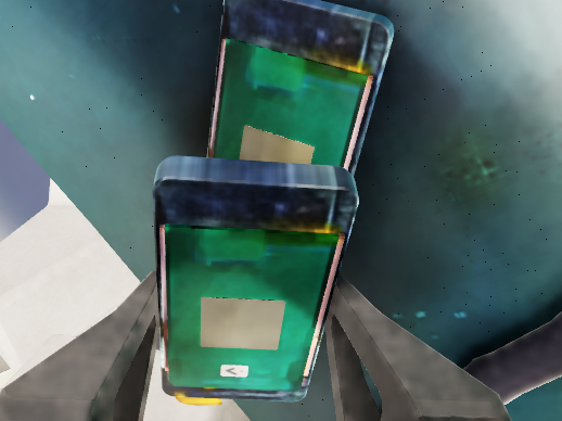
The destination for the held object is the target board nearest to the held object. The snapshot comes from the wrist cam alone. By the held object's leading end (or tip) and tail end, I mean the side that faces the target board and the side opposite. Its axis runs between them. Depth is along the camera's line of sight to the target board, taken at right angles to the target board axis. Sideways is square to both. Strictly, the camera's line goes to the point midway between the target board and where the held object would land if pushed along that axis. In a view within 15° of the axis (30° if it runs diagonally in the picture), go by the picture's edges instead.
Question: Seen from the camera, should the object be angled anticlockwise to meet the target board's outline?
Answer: No

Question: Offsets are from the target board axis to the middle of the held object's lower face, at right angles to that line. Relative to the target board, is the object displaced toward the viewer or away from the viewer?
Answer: Away from the viewer

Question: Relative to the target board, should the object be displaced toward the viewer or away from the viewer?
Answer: Toward the viewer

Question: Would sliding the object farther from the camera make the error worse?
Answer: Yes

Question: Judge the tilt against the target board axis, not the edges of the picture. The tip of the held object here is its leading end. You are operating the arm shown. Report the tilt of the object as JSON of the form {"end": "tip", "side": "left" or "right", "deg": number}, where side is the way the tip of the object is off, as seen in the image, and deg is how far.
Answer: {"end": "tip", "side": "left", "deg": 23}

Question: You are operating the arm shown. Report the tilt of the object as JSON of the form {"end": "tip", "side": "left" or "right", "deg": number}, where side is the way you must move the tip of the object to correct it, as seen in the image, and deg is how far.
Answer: {"end": "tip", "side": "right", "deg": 23}

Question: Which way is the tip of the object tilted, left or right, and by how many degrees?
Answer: Left, 23 degrees
